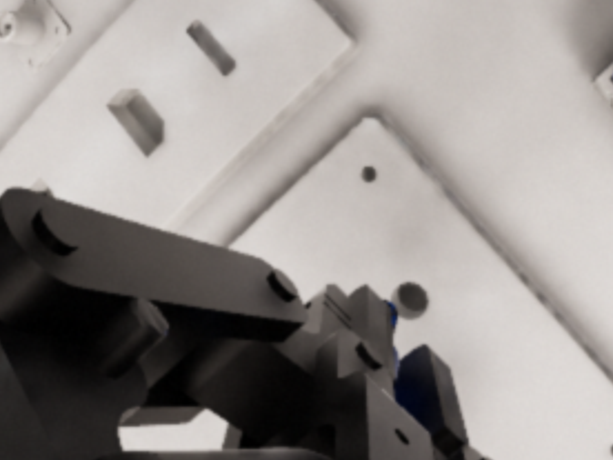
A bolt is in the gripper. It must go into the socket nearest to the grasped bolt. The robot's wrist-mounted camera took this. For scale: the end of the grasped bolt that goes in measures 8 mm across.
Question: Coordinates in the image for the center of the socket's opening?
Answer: [409, 301]
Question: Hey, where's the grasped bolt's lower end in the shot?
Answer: [380, 313]
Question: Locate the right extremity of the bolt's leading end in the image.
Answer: [398, 313]
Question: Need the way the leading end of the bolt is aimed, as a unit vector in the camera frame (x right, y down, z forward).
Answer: [0.08, -0.26, 0.96]
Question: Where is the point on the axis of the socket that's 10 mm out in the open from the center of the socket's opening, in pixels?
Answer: [401, 309]
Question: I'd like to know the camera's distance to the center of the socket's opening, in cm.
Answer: 20.9 cm
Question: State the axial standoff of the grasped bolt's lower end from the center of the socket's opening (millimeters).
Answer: 14.4 mm
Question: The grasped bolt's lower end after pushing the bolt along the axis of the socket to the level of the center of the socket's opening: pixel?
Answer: [392, 301]
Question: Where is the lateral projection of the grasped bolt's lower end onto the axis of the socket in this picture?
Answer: [398, 313]
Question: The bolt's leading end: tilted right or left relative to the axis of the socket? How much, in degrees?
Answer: Unclear from this view: somewhere between 26° left and 33° right. I'd look again from closer, or from another side.
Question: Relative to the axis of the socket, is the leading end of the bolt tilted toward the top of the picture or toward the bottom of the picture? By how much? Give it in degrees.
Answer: Hard to tell from this view: probably between 21° up and 38° down. I'd look again from closer, or from another side.
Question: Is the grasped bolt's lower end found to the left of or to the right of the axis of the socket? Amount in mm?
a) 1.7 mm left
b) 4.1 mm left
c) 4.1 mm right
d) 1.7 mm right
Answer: b
